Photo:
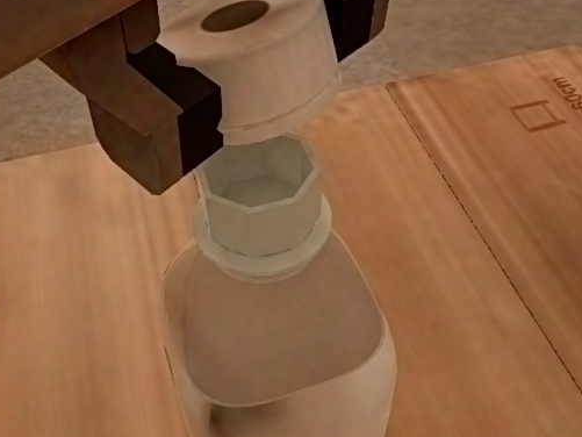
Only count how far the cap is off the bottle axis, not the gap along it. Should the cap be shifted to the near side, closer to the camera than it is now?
Yes

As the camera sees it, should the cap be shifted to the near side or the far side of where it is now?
the near side

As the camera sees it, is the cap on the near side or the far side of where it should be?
the far side

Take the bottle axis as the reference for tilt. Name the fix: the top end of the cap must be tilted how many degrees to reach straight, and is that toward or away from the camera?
11.1 degrees toward the camera

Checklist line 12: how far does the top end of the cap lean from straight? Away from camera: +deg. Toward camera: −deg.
11.1°

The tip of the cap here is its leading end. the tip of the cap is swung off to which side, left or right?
right

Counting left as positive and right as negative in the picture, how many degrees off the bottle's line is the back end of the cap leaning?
11.5°

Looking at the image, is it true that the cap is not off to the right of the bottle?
No

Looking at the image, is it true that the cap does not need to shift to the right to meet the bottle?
Yes

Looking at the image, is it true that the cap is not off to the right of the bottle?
No
